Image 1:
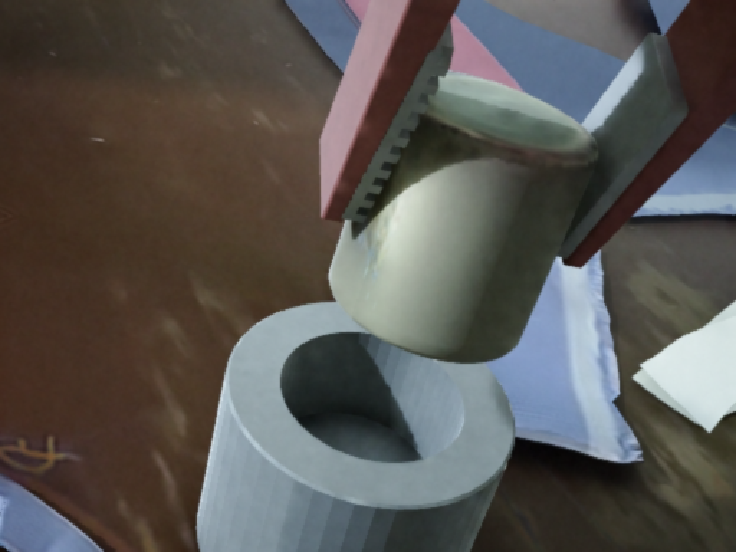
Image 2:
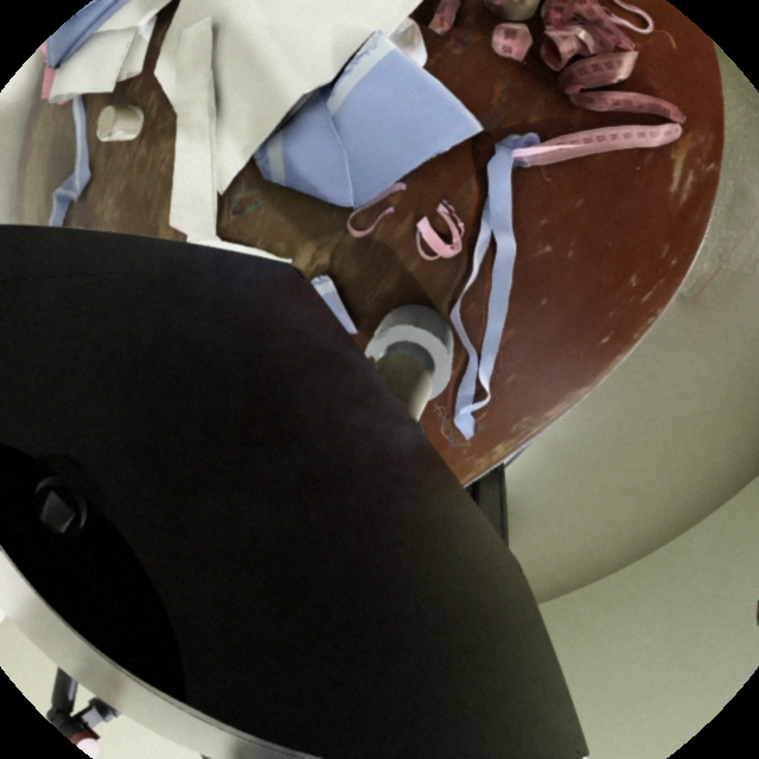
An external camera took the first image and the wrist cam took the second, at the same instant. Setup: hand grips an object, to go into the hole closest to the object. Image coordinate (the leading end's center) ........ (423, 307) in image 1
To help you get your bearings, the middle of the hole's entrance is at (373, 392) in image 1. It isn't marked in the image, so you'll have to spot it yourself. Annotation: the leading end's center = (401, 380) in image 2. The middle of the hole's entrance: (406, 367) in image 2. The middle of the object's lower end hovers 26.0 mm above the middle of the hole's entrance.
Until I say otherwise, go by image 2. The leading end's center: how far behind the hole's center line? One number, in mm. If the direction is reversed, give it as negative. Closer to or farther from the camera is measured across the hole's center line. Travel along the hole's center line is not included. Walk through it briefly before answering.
Image 2: leading end at (401, 380), hole at (406, 367)
Image 1: leading end at (423, 307), hole at (373, 392)
Let g be the gap along the axis, d the offset away from image 2's camera, and s the offset to the right in image 2
s ≈ -0.2 mm
In image 2 it looks 8.5 mm out along the axis: 0.49 g + 0.87 d = 8.5
In image 1 it looks 18.1 mm out along the axis: 0.76 g + 0.35 d - 0.55 s = 18.1
Solving: g = 25.9 mm, d = -4.8 mm
Answer: -4.8

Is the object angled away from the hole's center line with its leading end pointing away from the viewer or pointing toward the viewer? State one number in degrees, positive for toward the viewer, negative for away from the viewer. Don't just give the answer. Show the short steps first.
Leading end at (401, 380)
10 mm back along its center line: (396, 388)
If it were straight, that would be at (398, 389)
The difference has a component of 0.5 px away from the viewer
At about 1.44 px/mm, that's 0.5 / 1.44 = 0.3 mm
Its tail end leans asin(0.3 / 10) = 2° that way, so its leading end points toward the viewer
Answer: 2

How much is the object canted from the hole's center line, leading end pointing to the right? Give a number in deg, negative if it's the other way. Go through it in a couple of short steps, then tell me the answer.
Leading end at (401, 380)
10 mm back along its center line: (396, 388)
If it were straight, that would be at (398, 389)
The difference has a component of 2.4 px to the left
At about 1.73 px/mm, that's 2.4 / 1.73 = 1.4 mm
Its tail end leans asin(1.4 / 10) = 8° that way, so its leading end points to the right
Answer: 8
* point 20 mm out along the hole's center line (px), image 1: (396, 317)
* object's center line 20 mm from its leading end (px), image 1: (457, 216)
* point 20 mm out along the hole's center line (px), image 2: (401, 381)
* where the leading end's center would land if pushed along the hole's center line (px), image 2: (408, 360)
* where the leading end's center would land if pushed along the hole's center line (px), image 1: (391, 406)
